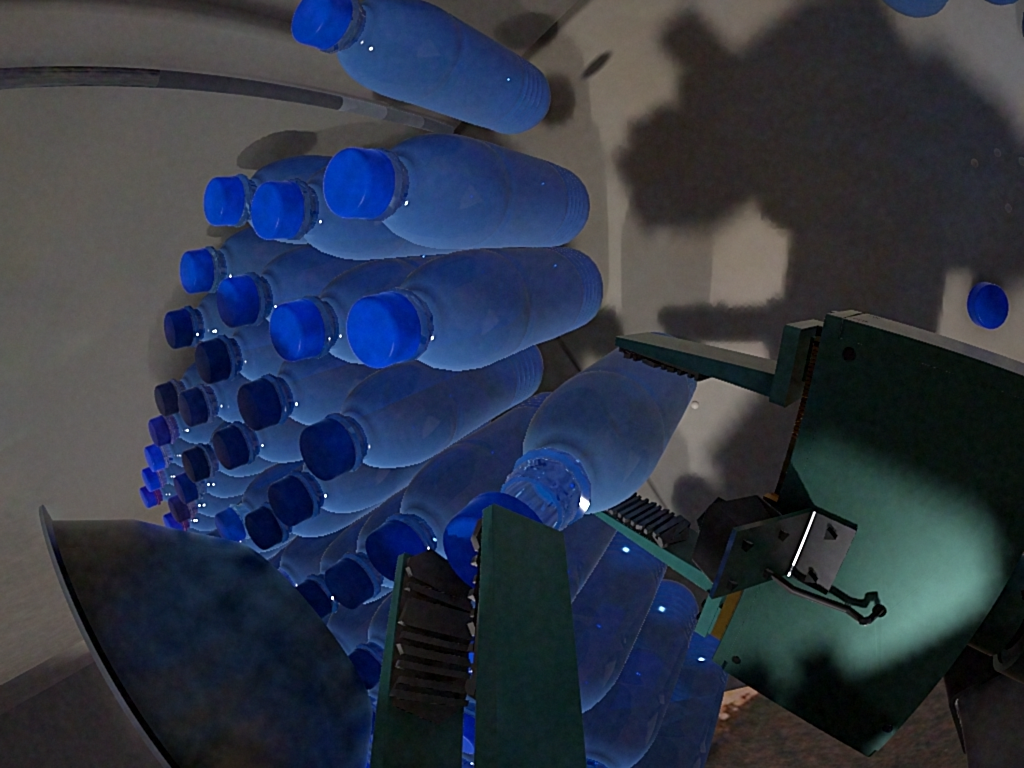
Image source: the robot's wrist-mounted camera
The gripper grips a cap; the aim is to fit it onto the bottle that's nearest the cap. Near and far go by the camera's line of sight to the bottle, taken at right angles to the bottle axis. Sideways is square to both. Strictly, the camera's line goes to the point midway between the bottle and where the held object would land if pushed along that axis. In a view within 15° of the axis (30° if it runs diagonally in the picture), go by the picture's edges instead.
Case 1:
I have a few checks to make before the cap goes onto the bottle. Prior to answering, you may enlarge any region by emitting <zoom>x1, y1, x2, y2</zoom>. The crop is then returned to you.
<zoom>440, 450, 610, 620</zoom>
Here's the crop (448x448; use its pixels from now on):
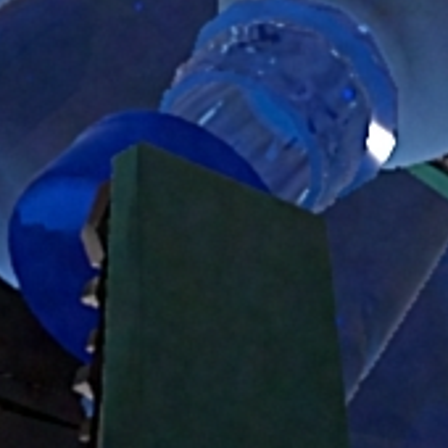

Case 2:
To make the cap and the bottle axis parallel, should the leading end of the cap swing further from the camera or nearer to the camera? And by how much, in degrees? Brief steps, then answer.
If it were straight, the cap would be seen about 45° from end-on
It's seen about 46° from end-on
Its tail end leans 46 - 45 = 1° further from the camera, so its leading end points nearer to the camera
Answer: further, 1°

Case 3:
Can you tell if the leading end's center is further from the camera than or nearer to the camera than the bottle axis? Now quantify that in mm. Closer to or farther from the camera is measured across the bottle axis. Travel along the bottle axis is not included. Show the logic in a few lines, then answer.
Leading end at (173, 223), bottle at (235, 154)
Gap along the axis ≈ 20.2 mm
Pushed straight on, it lands at (253, 142)
Its miss has a component of 21.1 px nearer to the camera
Scale that way ≈ 6.02 px/mm
Offset = 21.1 / 6.02 = 3.5 mm
Answer: nearer, 3.5 mm
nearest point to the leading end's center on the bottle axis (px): (155, 235)
